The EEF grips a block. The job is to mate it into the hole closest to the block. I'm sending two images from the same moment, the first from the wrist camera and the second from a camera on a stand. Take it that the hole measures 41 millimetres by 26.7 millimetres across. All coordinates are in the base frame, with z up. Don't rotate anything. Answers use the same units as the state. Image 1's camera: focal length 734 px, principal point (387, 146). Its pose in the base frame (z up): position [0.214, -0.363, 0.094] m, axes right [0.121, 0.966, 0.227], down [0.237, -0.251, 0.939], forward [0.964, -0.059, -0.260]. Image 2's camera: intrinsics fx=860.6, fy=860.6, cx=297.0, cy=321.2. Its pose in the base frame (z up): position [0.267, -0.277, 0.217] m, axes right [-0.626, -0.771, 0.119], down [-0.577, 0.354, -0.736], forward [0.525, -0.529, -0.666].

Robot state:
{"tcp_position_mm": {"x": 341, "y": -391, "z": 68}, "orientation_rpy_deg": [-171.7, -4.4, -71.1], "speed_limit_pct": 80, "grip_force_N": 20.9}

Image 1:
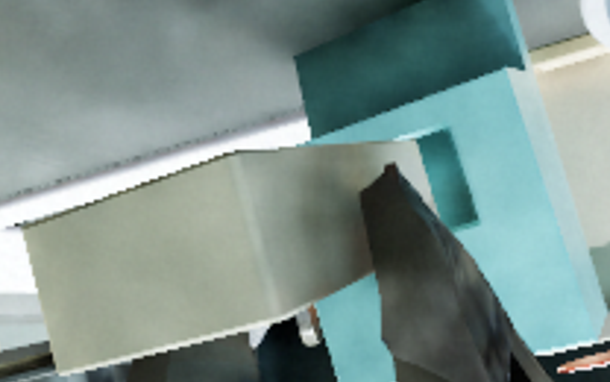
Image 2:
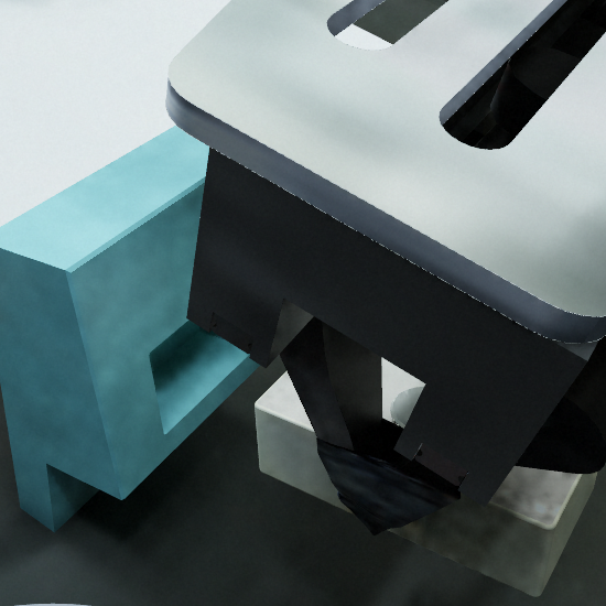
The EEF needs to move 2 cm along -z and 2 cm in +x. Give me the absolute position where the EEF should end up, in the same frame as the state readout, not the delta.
{"x": 361, "y": -391, "z": 48}
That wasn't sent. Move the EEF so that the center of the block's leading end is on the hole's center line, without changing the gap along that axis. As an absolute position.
{"x": 342, "y": -395, "z": 67}
